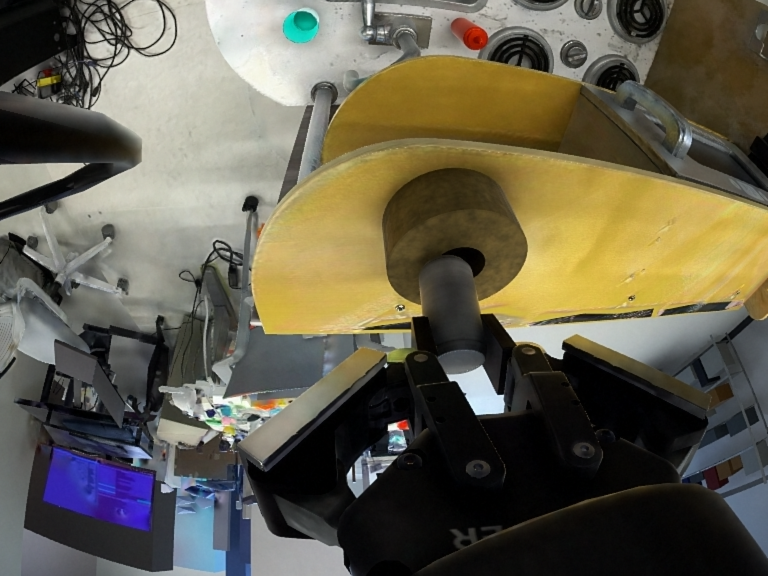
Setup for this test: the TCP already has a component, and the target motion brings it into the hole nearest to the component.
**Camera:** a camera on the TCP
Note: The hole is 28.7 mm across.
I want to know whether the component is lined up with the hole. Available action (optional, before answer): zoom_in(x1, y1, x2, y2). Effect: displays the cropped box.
zoom_in(370, 240, 530, 400)
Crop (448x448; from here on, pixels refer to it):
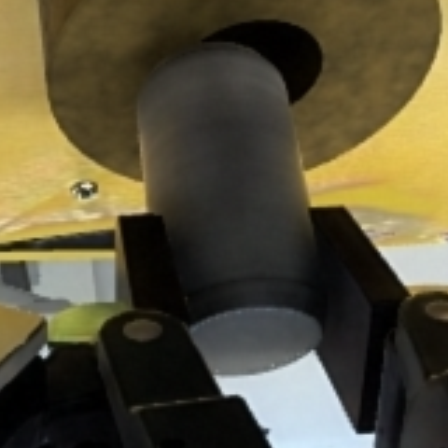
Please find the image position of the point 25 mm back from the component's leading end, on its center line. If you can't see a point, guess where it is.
(226, 194)
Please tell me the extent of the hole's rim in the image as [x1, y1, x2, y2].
[175, 20, 322, 121]
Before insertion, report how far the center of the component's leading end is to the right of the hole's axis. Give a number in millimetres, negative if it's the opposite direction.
-8.1
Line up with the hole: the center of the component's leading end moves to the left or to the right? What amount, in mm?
8.1 mm right
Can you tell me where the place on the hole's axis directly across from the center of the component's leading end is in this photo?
(252, 82)
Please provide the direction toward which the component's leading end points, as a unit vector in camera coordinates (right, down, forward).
[-0.02, -0.77, 0.64]
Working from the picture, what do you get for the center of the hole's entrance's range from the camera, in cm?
19.5 cm
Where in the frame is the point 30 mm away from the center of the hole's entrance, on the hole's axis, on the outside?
(284, 204)
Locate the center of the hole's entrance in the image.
(249, 73)
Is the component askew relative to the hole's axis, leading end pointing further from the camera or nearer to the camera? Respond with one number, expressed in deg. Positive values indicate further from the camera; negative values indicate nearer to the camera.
+2
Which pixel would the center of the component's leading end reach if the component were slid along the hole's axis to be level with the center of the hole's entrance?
(206, 76)
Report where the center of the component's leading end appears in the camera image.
(208, 85)
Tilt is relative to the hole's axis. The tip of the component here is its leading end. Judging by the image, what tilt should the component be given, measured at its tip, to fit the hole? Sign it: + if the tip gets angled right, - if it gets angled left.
-3°
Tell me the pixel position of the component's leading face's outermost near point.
(196, 40)
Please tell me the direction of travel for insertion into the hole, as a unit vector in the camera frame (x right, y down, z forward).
[-0.07, -0.78, 0.62]
